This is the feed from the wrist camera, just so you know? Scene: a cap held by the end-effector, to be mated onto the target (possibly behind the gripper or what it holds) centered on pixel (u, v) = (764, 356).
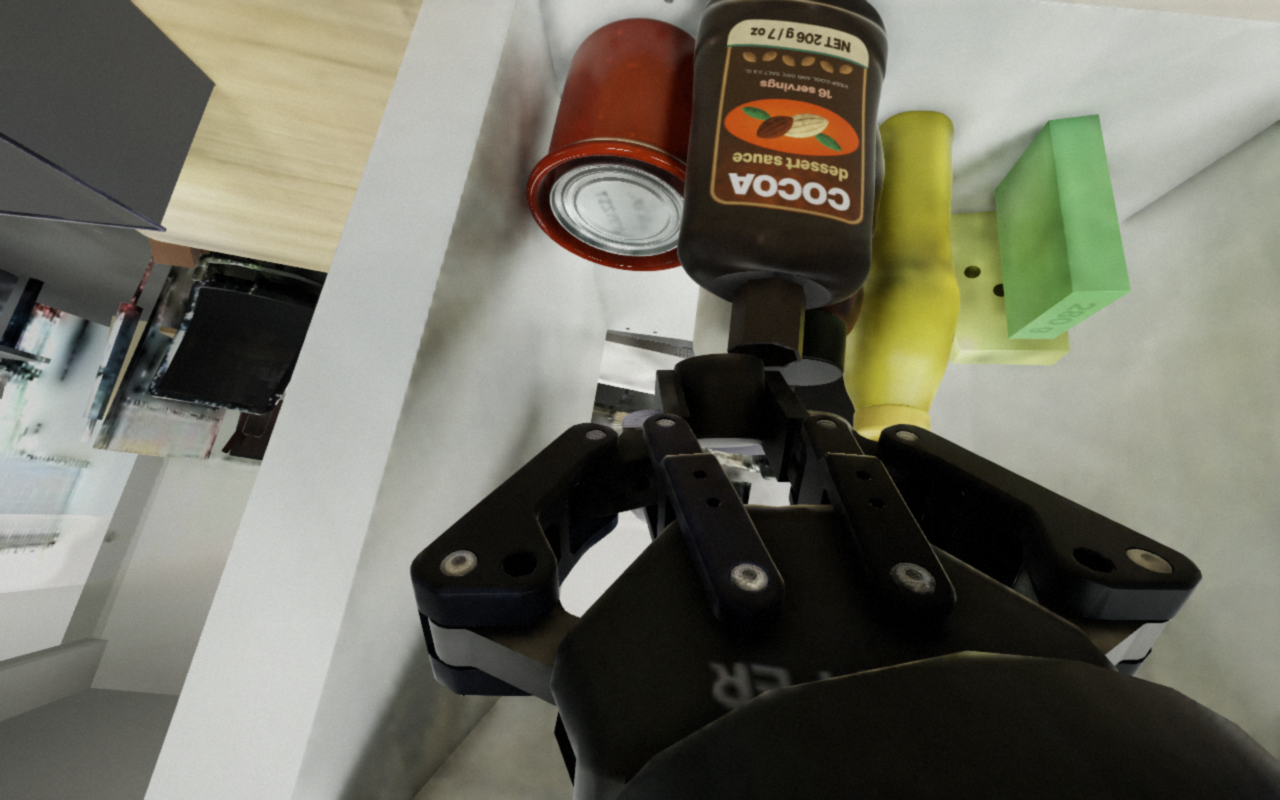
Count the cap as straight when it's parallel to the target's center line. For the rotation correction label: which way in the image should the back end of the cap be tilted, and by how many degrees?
Left, 7°
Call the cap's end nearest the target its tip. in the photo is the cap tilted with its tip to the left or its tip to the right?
left
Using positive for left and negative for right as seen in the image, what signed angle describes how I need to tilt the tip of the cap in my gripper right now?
-7°
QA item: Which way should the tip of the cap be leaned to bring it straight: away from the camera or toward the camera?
The tip should be leaned 5° away from the camera.
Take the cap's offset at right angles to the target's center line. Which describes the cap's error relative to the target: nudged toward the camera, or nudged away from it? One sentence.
It's nudged toward the camera.
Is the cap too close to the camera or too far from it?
Too close
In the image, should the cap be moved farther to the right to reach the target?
Yes
